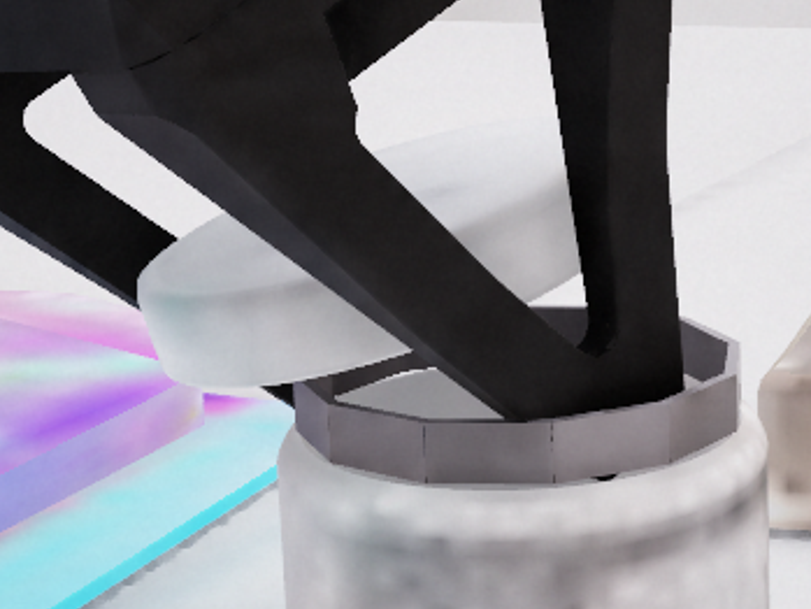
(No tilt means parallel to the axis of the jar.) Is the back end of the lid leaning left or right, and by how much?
Left, 15.3°

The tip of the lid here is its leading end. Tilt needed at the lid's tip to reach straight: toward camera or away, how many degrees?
Toward, 2.7°

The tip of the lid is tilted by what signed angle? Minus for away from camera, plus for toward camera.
-2.7°

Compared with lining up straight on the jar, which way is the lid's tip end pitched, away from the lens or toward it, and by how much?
Away from the lens, 2.7°

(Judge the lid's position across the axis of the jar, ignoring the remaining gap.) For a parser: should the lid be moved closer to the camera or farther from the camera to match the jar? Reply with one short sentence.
It should be moved closer to the camera.

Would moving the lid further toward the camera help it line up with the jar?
Yes

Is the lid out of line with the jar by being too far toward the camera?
No

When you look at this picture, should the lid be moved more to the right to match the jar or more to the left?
right

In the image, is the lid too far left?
Yes
